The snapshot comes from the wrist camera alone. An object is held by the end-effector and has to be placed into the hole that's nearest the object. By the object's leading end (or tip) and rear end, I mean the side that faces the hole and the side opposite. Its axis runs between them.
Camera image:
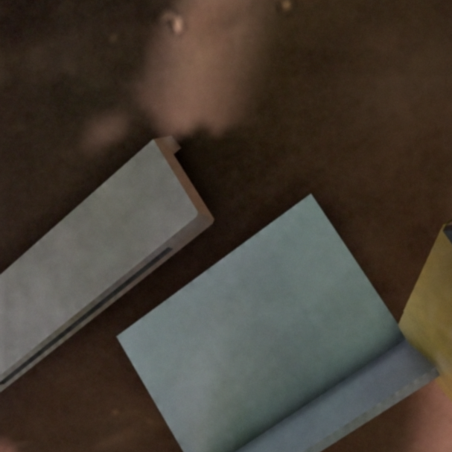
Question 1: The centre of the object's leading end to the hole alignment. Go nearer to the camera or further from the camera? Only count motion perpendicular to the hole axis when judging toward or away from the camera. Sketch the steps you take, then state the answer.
Leading end at x=210, y=267, hole at x=80, y=320
Gap along the axis ≈ 6.5 mm
Pushed straight in, it lands at x=197, y=244
Its miss has a component of 14.6 px nearer to the camera
Scale that way ≈ 1.6 px/mm
Offset = 14.6 / 1.6 = 9.1 mm
Answer: further
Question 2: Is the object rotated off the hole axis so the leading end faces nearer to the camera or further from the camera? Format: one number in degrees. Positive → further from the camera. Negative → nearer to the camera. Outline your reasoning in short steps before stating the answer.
If it were straight, the object would be seen about 71° from end-on
It's seen about 86° from end-on
Its rear end leans 86 - 71 = 15° further from the camera, so its leading end points nearer to the camera
Answer: -15
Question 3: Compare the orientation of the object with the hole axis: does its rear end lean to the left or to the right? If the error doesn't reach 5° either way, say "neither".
right
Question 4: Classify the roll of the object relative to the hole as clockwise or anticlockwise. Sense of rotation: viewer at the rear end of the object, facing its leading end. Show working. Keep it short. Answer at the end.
Across its leading end, its midline runs from x=117, y=335 to x=310, y=193
Matched to the hole, that would run from x=122, y=333 to x=310, y=193
So it's rolled about 5° clockwise
Answer: clockwise
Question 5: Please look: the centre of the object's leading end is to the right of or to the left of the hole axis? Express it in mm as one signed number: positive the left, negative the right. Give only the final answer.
-31.1
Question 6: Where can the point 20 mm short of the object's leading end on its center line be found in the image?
x=262, y=341
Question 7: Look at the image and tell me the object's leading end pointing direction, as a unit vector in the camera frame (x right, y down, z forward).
[-0.58, -0.81, 0.11]
